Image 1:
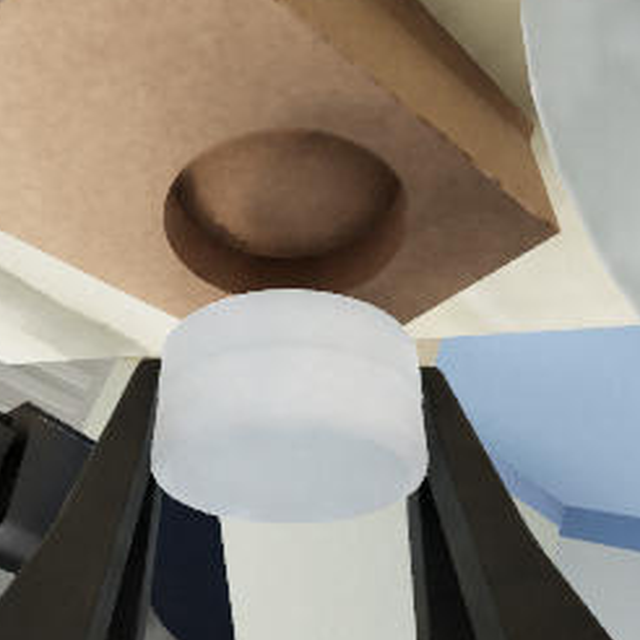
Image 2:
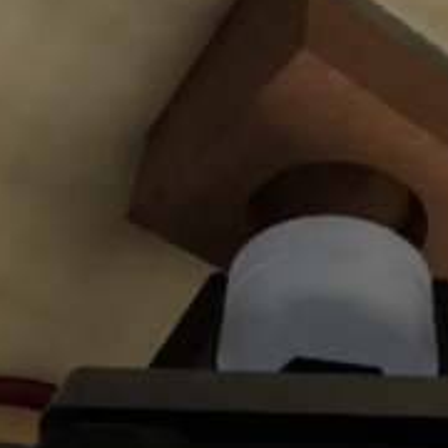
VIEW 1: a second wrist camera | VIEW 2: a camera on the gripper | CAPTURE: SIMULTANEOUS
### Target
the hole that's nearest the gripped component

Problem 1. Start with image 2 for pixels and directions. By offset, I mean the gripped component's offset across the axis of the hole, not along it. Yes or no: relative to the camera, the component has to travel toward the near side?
No
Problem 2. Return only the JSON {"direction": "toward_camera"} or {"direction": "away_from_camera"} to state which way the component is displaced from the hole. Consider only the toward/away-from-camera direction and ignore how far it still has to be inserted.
{"direction": "toward_camera"}
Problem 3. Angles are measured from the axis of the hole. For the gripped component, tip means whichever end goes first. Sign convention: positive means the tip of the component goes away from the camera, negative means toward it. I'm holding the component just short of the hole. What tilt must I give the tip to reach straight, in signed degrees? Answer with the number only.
-4
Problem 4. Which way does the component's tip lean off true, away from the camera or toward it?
Away
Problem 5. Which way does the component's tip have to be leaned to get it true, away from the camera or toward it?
Toward
